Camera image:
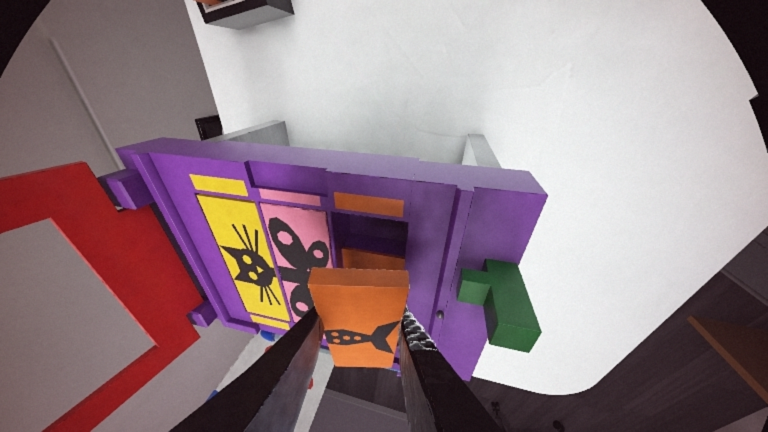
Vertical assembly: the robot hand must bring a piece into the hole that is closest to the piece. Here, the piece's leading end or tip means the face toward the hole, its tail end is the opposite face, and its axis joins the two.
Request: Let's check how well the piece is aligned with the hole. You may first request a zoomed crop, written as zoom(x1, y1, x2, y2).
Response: zoom(250, 142, 540, 432)
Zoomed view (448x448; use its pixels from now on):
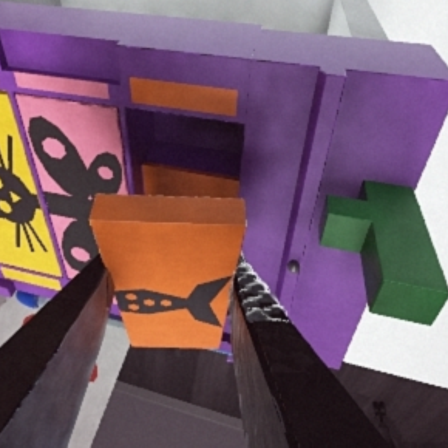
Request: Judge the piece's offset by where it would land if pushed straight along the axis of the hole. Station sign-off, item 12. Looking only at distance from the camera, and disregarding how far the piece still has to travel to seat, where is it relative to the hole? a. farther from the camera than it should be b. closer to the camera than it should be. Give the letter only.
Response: a
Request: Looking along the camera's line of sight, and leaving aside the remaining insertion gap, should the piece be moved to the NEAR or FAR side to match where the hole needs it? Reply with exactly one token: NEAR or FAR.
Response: NEAR
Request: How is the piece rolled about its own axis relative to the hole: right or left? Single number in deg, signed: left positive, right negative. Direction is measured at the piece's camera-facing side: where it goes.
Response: -2.6
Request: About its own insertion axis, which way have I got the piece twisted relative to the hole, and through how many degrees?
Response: Clockwise, through 2.6 degrees.
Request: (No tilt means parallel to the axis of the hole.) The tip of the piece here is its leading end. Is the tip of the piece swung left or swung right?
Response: It's swung left.
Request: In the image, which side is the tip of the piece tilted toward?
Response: Left
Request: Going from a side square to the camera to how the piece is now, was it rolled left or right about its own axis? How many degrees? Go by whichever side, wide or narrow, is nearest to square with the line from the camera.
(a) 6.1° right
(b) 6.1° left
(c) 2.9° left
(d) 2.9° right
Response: c
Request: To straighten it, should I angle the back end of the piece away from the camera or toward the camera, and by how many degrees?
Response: Toward the camera, 8.9 degrees
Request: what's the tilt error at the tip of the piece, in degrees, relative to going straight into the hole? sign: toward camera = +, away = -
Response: +8.9°
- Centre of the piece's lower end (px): [174, 279]
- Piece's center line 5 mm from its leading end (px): [173, 296]
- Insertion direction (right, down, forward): [0.22, -0.51, 0.83]
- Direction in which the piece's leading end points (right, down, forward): [0.01, -0.69, 0.73]
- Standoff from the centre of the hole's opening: 17.1 mm
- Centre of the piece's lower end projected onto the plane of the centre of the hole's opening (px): [188, 236]
